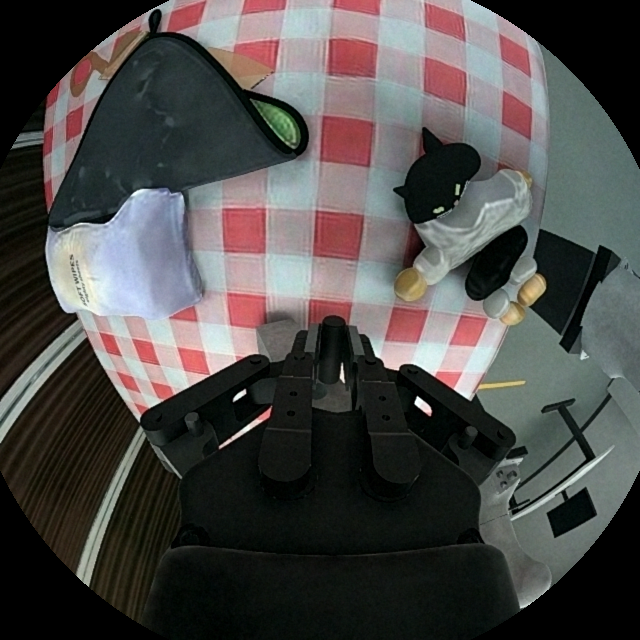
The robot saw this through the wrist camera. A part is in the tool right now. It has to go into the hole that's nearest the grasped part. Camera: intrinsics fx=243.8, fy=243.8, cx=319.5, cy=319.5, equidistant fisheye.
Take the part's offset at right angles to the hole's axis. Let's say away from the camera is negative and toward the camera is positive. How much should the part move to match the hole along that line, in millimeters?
+3 mm
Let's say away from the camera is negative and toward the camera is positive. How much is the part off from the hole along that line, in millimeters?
-3 mm
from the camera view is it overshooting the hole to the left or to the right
to the right
